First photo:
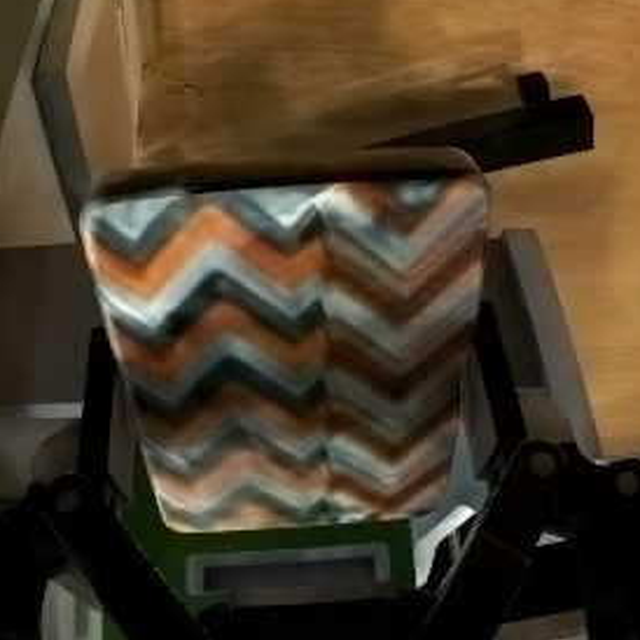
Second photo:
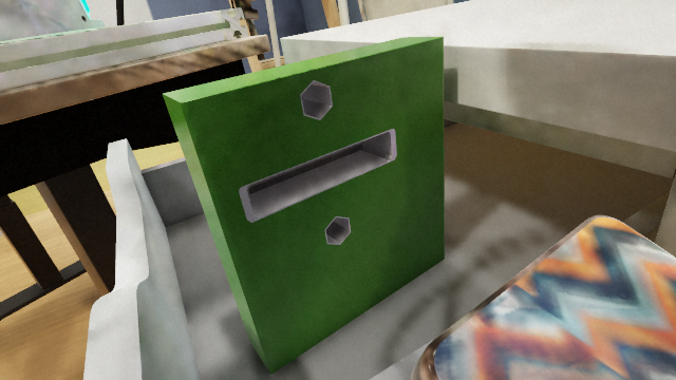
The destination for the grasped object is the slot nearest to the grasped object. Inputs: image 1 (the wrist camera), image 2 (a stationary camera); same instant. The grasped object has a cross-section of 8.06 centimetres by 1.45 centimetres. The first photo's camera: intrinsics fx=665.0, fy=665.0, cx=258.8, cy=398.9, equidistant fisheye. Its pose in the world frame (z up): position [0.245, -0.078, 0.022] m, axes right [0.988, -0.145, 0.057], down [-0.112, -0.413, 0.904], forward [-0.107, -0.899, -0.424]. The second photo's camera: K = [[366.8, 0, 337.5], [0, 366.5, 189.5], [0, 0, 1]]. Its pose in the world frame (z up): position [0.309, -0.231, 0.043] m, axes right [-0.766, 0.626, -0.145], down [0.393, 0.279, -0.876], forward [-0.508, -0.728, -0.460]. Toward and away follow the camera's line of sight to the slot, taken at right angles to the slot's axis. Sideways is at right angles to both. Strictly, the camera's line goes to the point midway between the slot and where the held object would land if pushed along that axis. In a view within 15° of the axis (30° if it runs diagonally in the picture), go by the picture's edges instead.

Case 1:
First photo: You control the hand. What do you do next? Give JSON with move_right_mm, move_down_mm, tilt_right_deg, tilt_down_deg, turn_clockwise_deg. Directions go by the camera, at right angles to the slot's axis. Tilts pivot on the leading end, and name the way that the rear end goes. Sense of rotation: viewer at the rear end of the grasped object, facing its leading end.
{"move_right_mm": -8.4, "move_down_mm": -0.3, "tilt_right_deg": 1, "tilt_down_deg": 22, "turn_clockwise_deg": 0}
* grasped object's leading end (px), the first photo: [303, 508]
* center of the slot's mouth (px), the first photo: [287, 569]
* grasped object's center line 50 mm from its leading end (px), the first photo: [296, 381]
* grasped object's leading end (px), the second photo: [513, 281]
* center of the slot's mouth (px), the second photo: [328, 171]
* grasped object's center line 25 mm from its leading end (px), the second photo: [603, 362]
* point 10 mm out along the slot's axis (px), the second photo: [340, 177]
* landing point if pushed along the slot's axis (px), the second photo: [313, 176]
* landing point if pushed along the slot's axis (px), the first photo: [306, 569]
